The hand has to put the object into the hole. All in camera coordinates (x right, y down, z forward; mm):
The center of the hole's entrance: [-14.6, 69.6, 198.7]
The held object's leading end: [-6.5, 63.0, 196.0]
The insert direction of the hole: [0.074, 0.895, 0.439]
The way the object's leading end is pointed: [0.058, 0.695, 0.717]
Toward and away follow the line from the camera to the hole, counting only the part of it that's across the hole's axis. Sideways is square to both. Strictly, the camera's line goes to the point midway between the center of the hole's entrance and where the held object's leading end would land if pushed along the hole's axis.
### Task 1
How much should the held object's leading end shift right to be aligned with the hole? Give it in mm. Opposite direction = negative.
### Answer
-9
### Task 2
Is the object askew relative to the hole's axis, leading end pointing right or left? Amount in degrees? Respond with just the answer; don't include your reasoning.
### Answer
Right, 2°
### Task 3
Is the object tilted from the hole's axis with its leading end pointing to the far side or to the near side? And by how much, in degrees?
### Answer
Far side, 20°
